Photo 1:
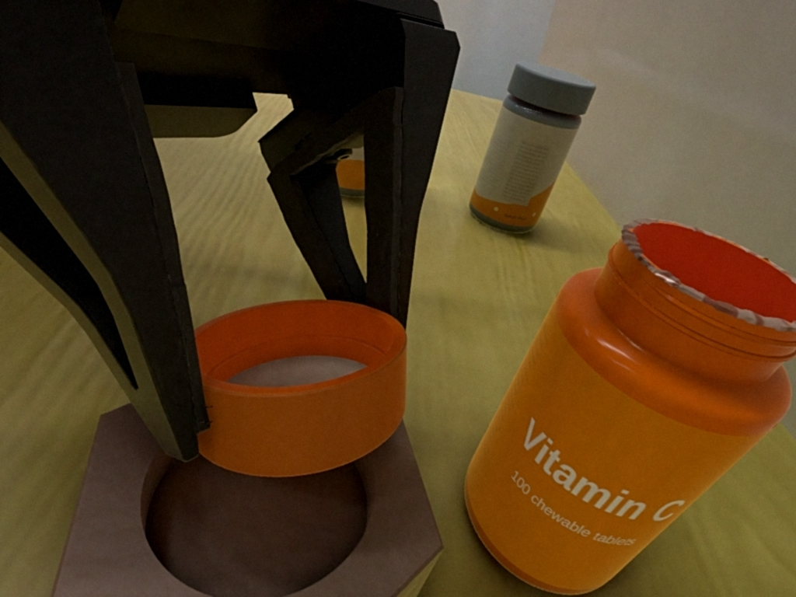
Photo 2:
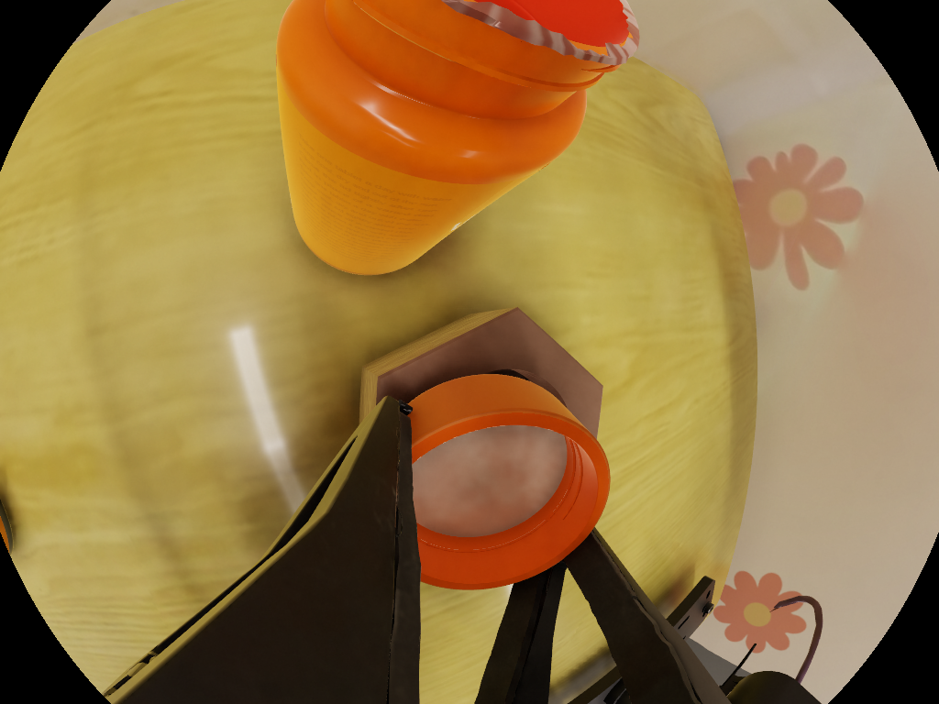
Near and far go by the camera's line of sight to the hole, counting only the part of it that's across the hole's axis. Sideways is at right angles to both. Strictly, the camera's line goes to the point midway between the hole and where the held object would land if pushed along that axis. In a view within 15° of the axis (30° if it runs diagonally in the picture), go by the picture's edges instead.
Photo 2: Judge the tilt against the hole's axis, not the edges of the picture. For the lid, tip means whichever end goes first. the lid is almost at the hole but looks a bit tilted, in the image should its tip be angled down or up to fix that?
its tip should be angled down.
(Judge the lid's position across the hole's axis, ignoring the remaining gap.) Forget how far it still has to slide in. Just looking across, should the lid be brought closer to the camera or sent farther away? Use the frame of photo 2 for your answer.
farther away
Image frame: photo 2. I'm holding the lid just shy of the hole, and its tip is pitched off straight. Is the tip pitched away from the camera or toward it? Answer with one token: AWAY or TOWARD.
AWAY
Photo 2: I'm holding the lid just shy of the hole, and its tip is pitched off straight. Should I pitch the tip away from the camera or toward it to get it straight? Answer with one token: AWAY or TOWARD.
TOWARD
